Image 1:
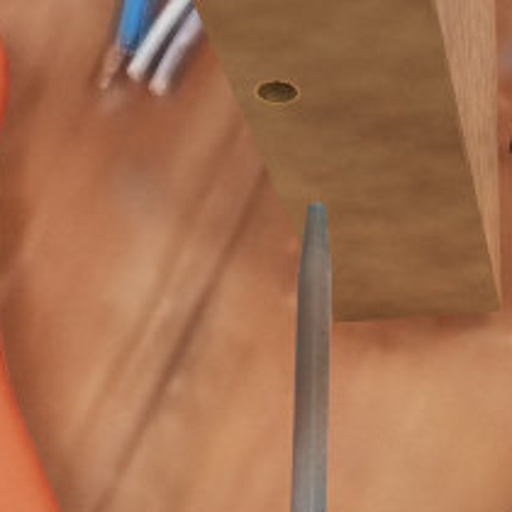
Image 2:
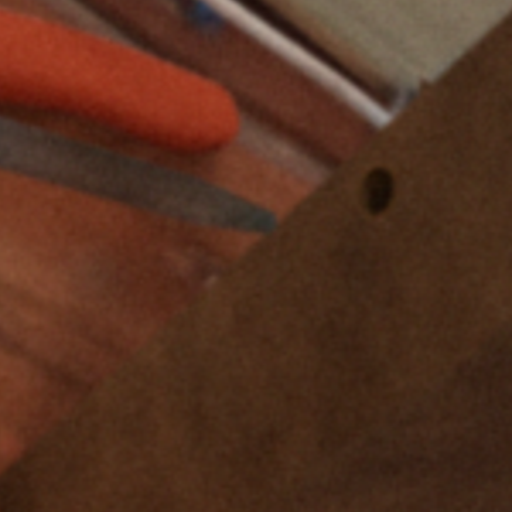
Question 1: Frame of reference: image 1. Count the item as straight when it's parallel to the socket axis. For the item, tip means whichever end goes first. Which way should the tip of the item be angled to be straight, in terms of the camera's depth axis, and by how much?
Toward the camera, 2°
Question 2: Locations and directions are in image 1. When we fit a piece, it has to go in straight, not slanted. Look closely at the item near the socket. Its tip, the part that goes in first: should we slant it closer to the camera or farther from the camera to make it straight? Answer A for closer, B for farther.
A
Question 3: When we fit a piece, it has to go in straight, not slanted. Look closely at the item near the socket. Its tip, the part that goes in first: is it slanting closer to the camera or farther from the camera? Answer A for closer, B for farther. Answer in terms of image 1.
B
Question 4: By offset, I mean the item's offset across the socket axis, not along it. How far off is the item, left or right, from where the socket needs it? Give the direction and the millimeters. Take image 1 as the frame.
5.4 mm right
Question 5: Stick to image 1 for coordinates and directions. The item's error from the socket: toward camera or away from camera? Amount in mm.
Away from camera, 3.1 mm.
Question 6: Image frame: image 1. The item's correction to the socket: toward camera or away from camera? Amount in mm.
Toward camera, 3.1 mm.
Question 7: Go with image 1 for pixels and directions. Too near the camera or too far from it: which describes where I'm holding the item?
Too far from it.
